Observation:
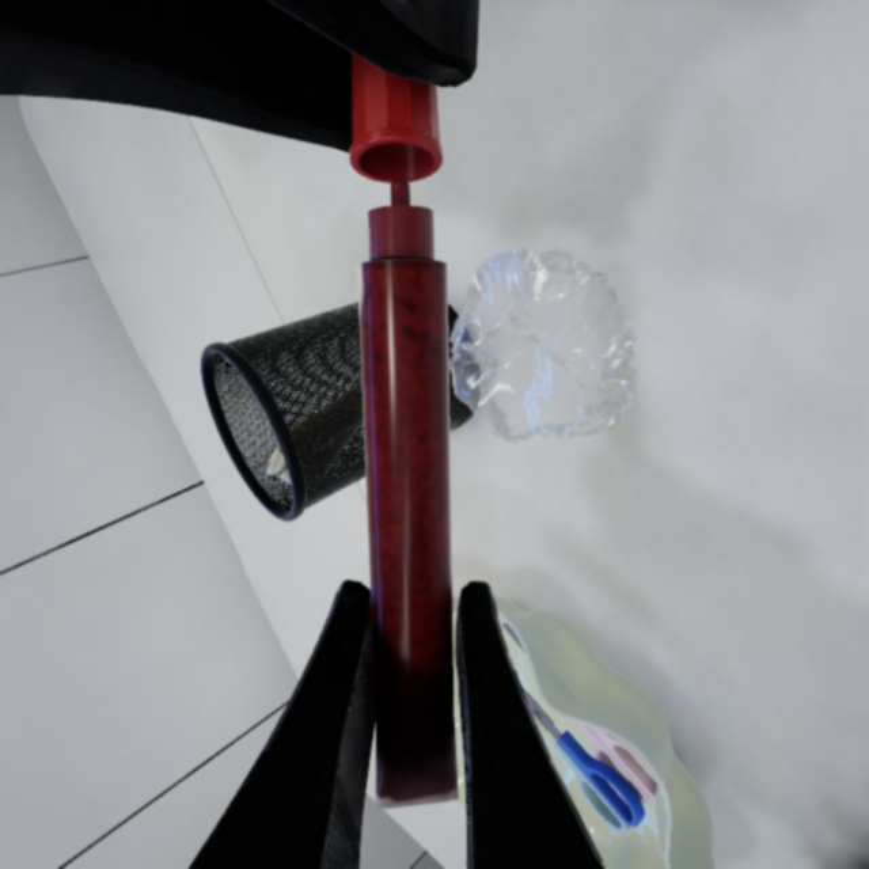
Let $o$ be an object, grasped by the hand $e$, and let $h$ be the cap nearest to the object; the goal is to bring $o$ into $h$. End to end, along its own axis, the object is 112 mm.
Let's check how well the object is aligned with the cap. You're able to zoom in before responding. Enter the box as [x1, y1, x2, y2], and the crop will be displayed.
[220, 120, 540, 440]
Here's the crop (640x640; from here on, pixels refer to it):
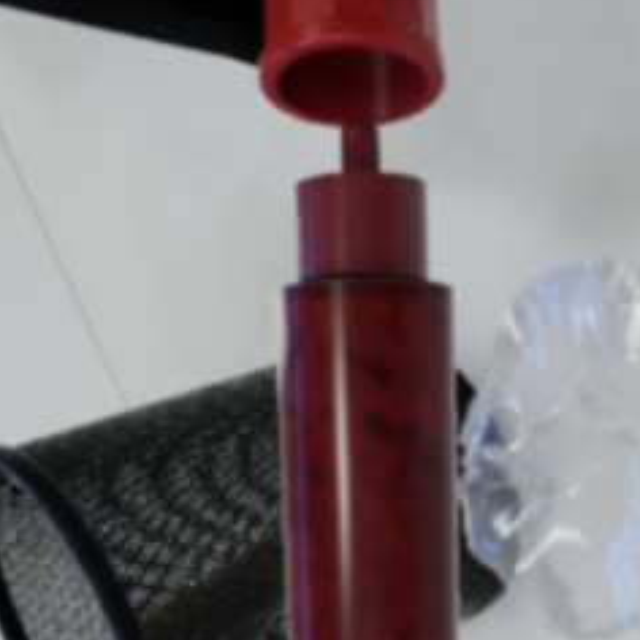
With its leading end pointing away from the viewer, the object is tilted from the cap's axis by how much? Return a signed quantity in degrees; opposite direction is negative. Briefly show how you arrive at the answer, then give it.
If it were straight, the object would be seen about 65° from end-on
It's seen about 75° from end-on
Its back end leans 75 - 65 = 10° away from the viewer, so its leading end points toward the viewer
Answer: -10
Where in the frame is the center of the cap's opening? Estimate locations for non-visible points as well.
(352, 86)
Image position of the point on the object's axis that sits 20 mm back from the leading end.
(366, 376)
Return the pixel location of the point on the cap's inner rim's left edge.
(276, 87)
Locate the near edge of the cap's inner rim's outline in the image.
(351, 46)
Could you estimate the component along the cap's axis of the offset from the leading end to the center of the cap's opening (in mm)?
2.3 mm
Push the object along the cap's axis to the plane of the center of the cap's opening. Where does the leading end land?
(358, 86)
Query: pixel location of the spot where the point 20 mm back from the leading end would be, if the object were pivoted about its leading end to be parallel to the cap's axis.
(368, 370)
